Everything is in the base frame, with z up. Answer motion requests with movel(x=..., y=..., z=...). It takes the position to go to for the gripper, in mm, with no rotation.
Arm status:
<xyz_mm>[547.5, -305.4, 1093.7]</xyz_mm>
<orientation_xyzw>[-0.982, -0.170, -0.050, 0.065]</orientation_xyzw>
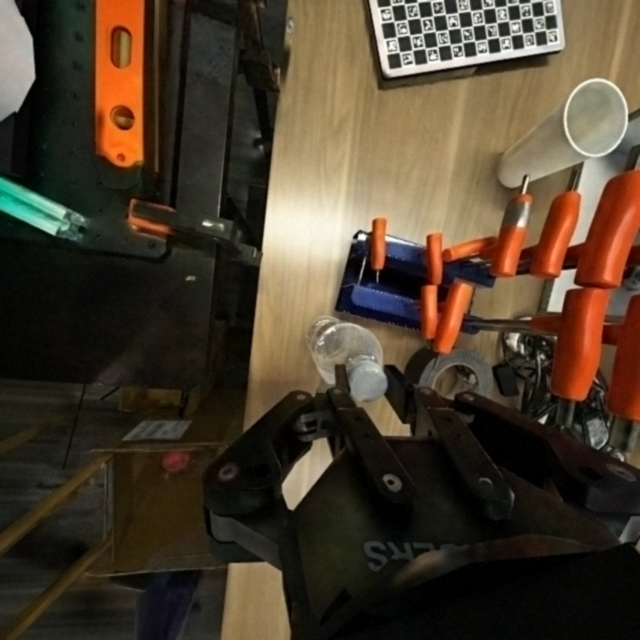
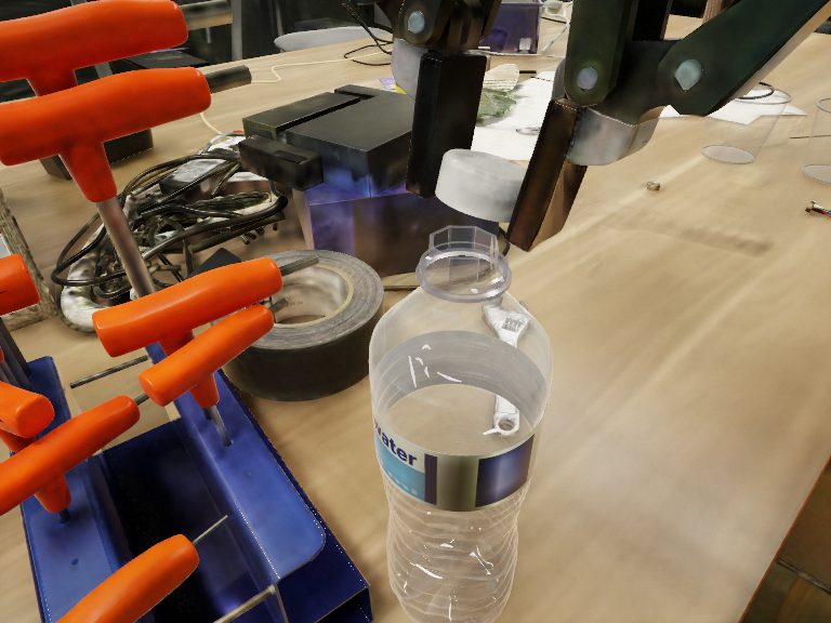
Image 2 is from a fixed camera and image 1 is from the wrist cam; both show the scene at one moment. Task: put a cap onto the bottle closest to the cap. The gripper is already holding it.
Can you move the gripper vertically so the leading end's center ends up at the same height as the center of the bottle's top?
movel(x=547.5, y=-305.4, z=1079.8)
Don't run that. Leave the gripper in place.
movel(x=547.5, y=-305.4, z=1093.7)
